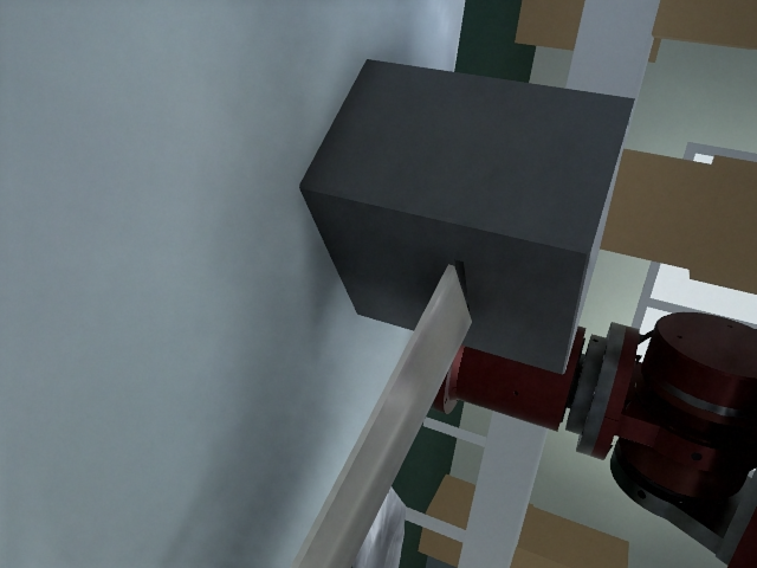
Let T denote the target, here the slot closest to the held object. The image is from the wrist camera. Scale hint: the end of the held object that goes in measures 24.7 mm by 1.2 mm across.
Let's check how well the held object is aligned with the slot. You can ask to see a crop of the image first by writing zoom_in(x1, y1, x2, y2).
zoom_in(150, 98, 620, 568)
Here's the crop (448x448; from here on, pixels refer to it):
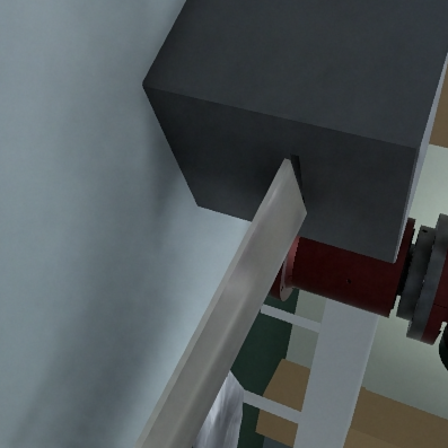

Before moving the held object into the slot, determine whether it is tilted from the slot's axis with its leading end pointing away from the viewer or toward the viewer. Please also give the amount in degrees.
toward, 1°

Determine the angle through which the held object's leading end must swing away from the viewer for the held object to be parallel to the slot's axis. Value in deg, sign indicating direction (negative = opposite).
1

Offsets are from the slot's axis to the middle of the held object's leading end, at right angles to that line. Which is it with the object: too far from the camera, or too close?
Too close to the camera, 1.8 mm.

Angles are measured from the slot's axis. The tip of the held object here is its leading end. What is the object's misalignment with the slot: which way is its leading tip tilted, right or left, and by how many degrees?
Right, 6 degrees

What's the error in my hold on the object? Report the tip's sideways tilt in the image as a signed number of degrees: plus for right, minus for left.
6°

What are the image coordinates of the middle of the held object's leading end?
(297, 185)

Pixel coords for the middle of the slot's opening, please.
(298, 184)

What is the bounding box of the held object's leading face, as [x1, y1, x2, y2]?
[287, 153, 307, 213]

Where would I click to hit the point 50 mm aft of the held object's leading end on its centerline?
(184, 411)

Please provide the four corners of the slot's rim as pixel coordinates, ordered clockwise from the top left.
(290, 153), (299, 155), (305, 211), (297, 209)

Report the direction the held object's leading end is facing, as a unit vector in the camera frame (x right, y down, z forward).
[0.46, -0.81, 0.37]

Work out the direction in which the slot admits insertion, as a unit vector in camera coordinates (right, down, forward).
[0.37, -0.84, 0.39]

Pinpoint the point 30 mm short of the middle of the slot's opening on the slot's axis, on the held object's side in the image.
(249, 315)

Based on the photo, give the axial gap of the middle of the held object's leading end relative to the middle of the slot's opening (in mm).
1.1 mm

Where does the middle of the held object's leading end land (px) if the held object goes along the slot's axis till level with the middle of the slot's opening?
(299, 181)

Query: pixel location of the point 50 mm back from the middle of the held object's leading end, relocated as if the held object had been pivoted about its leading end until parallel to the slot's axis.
(209, 423)
